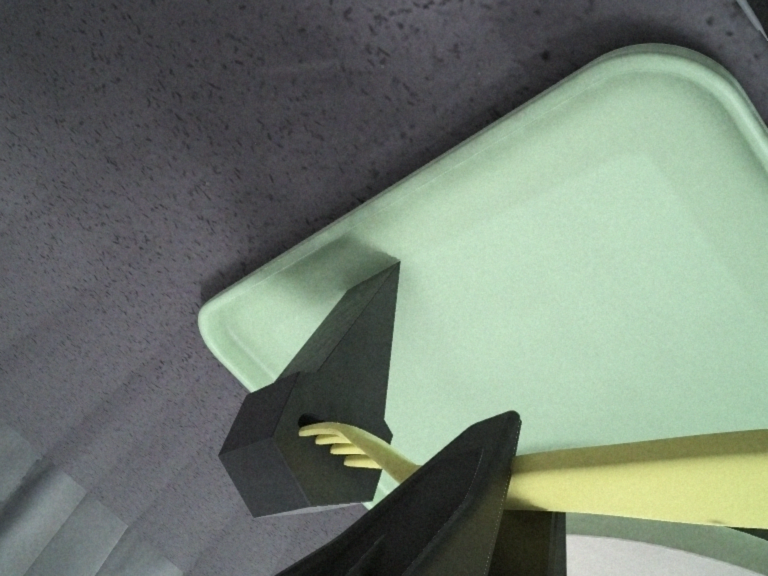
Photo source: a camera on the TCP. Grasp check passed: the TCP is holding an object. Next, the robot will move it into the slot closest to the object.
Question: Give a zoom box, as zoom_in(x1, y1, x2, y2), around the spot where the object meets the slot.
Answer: zoom_in(200, 260, 480, 540)
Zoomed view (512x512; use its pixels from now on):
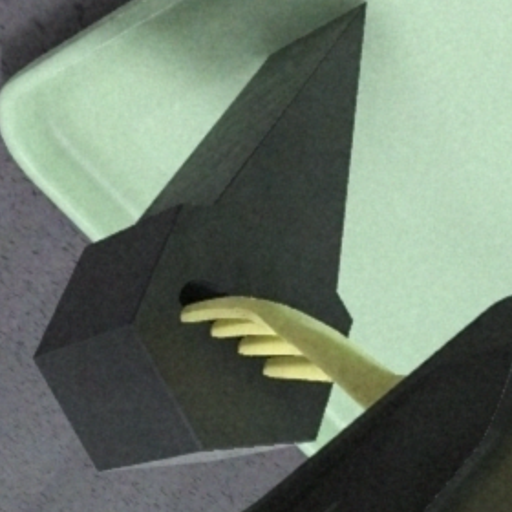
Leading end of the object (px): (227, 339)
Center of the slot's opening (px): (250, 322)
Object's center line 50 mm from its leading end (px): (416, 330)
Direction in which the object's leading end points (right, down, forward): [-0.58, 0.20, 0.79]
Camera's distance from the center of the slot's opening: 22.8 cm
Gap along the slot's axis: 2.3 mm
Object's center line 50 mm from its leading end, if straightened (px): (430, 278)
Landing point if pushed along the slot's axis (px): (220, 341)
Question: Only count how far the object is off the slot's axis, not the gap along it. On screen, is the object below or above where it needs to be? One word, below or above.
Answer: below
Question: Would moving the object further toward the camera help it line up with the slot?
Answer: No
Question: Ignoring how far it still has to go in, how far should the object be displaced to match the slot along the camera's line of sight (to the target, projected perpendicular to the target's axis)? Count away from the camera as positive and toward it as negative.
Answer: +7.1 mm
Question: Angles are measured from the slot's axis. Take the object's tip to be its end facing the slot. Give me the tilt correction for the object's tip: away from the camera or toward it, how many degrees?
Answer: Toward the camera, 5.7°
